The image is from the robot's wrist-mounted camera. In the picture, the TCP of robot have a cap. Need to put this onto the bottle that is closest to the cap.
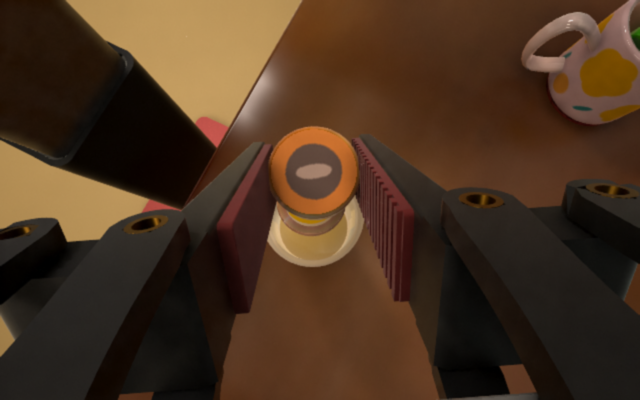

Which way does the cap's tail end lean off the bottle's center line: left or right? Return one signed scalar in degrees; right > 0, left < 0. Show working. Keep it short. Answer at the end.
Bottom at (314, 177)
10 mm back along its center line: (314, 173)
If it were straight, that would be at (314, 170)
The difference has a component of 0.5 px left
At about 2.86 px/mm, that's 0.5 / 2.86 = 0.2 mm
Its tail end leans asin(0.2 / 10) = 1° that way, so its bottom points right
Answer: -1

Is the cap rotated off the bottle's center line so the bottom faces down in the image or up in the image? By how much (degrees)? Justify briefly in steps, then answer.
Bottom at (314, 177)
10 mm back along its center line: (314, 173)
If it were straight, that would be at (314, 170)
The difference has a component of 2.5 px down in the image
At about 2.77 px/mm, that's 2.5 / 2.77 = 0.9 mm
Its tail end leans asin(0.9 / 10) = 5° that way, so its bottom points up in the image
Answer: 5 degrees up

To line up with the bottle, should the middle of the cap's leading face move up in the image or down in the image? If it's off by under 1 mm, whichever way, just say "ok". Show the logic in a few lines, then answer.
Bottom at (314, 177), bottle at (311, 199)
Gap along the axis ≈ 33.9 mm
Pushed straight on, it lands at (314, 194)
Its miss has a component of 4.6 px up in the image
Scale that way ≈ 2.02 px/mm
Offset = 4.6 / 2.02 = 2.3 mm
Answer: Down
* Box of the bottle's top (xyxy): [277, 166, 345, 233]
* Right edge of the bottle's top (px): (345, 199)
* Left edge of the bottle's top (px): (276, 199)
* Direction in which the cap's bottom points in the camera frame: [0.00, 0.09, 1.00]
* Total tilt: 5 degrees
